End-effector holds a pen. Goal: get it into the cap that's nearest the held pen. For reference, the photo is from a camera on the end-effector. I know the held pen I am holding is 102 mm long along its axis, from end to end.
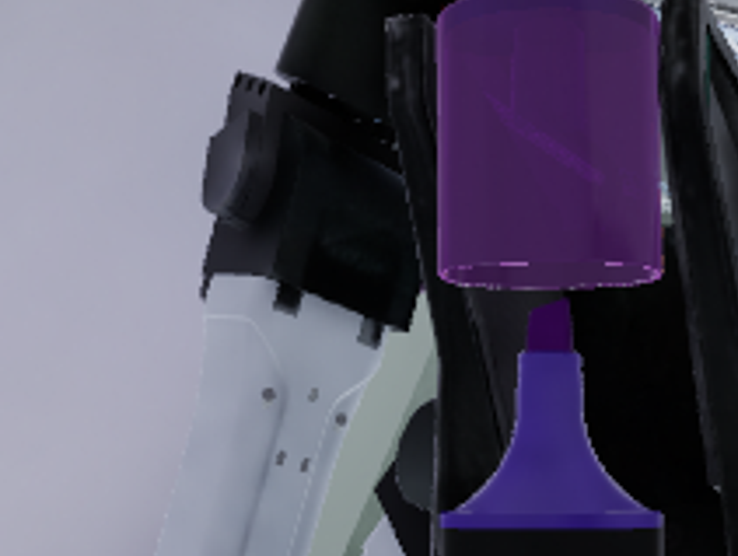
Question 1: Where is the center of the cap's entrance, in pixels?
(550, 276)
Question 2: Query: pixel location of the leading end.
(550, 298)
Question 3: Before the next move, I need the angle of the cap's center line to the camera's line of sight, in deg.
79
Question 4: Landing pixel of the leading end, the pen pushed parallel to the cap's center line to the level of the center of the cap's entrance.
(550, 278)
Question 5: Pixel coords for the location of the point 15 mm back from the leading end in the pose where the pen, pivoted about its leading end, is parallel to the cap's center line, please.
(551, 423)
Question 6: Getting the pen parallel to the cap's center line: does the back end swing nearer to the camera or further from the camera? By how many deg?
1 degree nearer
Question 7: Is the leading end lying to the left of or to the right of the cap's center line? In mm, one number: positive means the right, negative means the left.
0.0
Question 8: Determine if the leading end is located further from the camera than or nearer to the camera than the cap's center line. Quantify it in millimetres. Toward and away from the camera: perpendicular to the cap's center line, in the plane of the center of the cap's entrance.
Hard to tell from this view: probably between 0.0 mm and 10.0 mm further. I'd look again from closer, or from another side.
